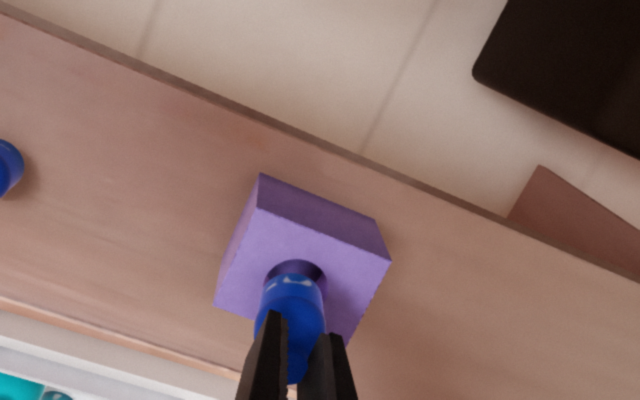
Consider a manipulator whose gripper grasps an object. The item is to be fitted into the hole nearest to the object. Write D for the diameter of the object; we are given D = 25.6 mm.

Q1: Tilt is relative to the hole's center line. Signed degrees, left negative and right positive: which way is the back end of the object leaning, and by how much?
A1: -2.5°
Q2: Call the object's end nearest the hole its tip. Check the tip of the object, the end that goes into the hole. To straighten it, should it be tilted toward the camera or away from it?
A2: Away from it
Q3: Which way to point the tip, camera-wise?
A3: Away from the camera.
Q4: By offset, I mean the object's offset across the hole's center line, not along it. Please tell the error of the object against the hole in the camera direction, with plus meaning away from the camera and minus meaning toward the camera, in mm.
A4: -5 mm
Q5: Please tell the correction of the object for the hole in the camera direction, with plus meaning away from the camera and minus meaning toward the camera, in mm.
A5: +5 mm
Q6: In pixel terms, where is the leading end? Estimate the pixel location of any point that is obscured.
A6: (291, 298)
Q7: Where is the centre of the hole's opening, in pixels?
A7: (295, 289)
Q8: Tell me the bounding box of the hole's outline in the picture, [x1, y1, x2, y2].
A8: [262, 259, 328, 317]
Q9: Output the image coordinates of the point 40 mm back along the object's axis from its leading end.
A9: (288, 368)
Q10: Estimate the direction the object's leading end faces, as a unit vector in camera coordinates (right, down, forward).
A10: [-0.02, -0.42, 0.91]
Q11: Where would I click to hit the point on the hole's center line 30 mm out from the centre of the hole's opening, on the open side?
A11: (297, 327)
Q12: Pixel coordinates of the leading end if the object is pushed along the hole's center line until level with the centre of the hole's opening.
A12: (290, 277)
